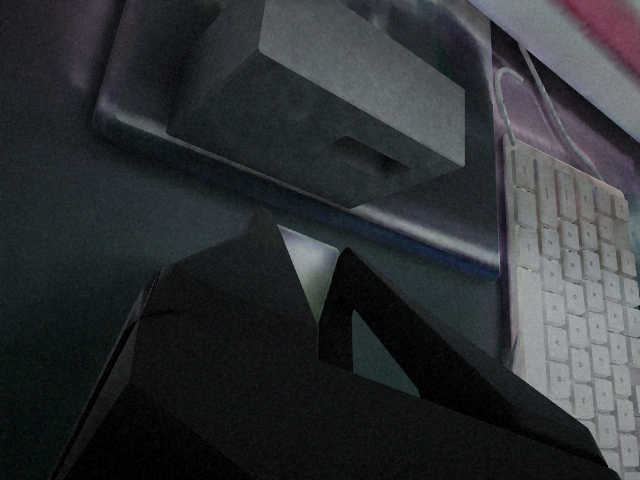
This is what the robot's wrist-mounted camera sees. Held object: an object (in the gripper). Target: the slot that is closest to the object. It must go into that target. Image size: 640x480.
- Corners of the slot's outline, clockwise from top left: [318, 149], [346, 134], [412, 169], [383, 180]
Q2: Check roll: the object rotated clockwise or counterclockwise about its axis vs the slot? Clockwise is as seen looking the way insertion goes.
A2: Counterclockwise
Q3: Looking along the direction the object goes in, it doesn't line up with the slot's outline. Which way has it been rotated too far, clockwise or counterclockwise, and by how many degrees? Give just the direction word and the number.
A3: counterclockwise 20.9
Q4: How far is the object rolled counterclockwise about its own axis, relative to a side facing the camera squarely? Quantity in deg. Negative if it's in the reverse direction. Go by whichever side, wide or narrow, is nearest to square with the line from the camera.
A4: -9.1
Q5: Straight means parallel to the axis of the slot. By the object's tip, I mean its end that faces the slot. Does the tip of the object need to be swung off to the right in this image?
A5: No.
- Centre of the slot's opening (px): [366, 159]
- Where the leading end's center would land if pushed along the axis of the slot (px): [308, 138]
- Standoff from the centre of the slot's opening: 31.5 mm
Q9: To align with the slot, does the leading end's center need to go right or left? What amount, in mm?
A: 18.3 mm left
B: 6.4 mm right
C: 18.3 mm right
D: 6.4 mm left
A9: C
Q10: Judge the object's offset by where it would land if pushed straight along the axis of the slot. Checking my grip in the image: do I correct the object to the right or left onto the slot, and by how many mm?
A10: Right, 18.3 mm
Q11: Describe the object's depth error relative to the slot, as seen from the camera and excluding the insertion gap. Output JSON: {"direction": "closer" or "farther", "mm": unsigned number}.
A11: {"direction": "closer", "mm": 10.2}
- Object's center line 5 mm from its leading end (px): [292, 253]
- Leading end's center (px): [297, 237]
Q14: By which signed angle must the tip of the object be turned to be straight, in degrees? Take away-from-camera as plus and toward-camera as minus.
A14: -2.1°
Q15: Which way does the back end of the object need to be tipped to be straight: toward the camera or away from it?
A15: The back end needs to be tipped away from the camera.
